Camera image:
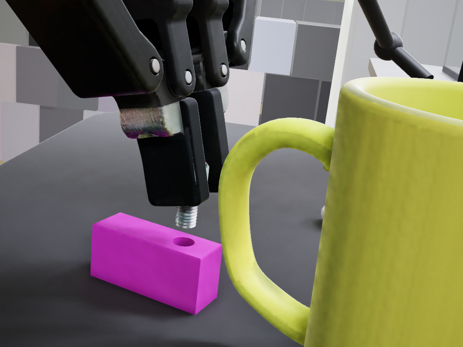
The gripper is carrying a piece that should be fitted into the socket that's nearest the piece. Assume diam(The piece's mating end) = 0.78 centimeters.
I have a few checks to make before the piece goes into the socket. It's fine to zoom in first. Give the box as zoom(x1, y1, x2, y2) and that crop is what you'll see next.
zoom(140, 180, 240, 280)
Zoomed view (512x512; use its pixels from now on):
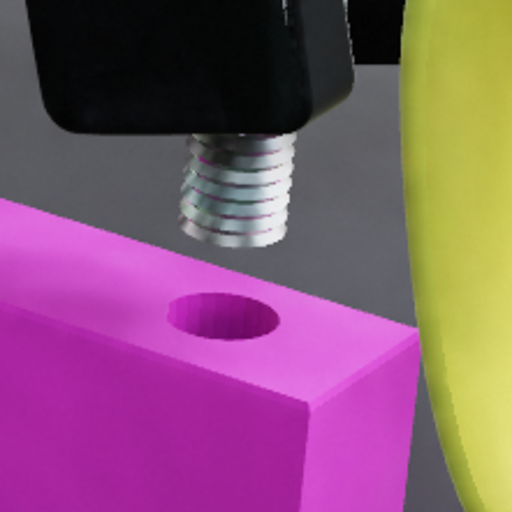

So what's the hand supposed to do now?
It's lined up and straight, so push it straight in.
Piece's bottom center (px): [232, 224]
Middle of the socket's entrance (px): [221, 316]
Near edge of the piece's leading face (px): [230, 247]
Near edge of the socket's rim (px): [219, 340]
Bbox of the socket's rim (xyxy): [163, 292, 279, 340]
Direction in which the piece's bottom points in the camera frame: [-0.12, 0.94, 0.32]
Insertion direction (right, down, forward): [-0.11, 0.95, 0.29]
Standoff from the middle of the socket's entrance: 7.3 mm
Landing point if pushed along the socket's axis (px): [223, 315]
